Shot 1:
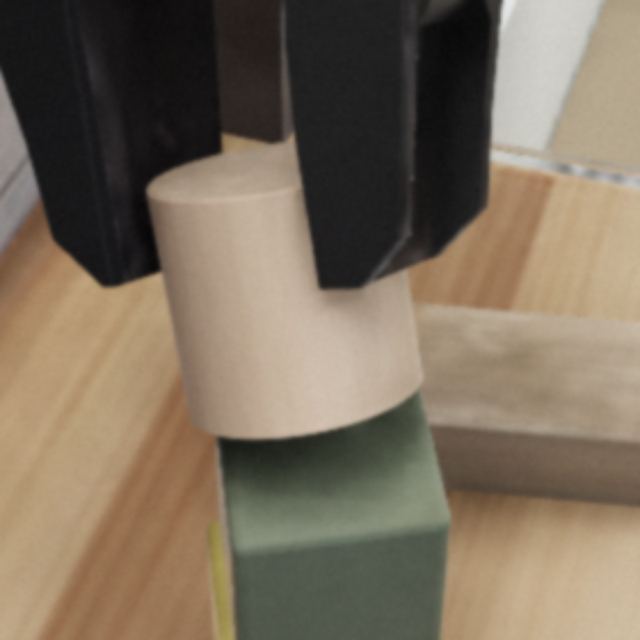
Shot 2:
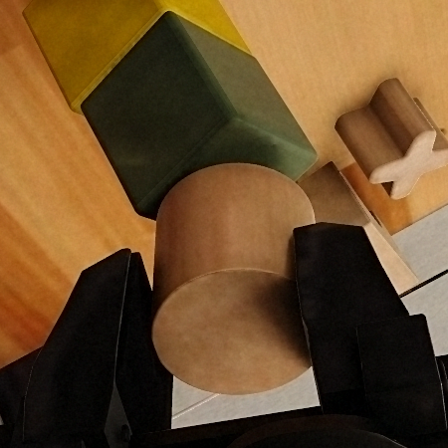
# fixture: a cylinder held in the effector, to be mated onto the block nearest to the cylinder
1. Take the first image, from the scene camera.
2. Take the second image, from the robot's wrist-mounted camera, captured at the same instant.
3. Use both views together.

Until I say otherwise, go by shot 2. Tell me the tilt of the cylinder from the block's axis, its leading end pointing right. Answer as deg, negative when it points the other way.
17

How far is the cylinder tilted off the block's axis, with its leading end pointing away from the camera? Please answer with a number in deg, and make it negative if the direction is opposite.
24
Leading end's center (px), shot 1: [306, 393]
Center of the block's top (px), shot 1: [328, 446]
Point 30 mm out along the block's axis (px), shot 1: [328, 268]
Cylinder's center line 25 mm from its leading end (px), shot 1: [271, 195]
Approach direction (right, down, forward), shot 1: [-0.06, 0.75, 0.66]
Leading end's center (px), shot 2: [235, 226]
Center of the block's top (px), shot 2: [232, 187]
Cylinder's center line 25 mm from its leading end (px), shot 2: [239, 322]
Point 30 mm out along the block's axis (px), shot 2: [305, 315]
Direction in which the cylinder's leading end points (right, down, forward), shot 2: [-0.06, -0.66, 0.75]
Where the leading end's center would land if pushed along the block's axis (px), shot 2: [217, 193]
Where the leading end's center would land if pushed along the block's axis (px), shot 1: [307, 438]

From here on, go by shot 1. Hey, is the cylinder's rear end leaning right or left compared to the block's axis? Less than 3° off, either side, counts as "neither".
Left
